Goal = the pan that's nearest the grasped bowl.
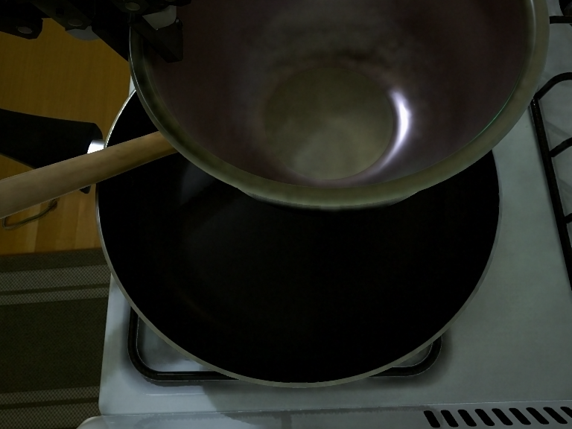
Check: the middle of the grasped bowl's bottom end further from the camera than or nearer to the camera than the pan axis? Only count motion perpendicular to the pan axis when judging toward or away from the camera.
Further
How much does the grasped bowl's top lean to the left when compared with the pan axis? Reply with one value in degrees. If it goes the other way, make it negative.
3
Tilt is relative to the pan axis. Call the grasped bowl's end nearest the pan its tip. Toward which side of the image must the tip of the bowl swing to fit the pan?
Left
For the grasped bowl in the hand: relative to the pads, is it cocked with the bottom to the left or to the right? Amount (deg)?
10° left
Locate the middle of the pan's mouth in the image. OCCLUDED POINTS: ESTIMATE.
(298, 173)
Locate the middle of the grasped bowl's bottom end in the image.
(327, 121)
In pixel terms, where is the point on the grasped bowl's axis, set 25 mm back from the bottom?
(328, 98)
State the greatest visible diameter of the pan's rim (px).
397
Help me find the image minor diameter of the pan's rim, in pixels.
364
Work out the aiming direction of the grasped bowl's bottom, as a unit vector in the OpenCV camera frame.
[0.07, 0.34, 0.94]
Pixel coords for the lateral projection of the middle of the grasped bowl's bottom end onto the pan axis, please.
(298, 150)
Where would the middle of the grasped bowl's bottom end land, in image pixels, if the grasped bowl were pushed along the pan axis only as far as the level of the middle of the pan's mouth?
(324, 147)
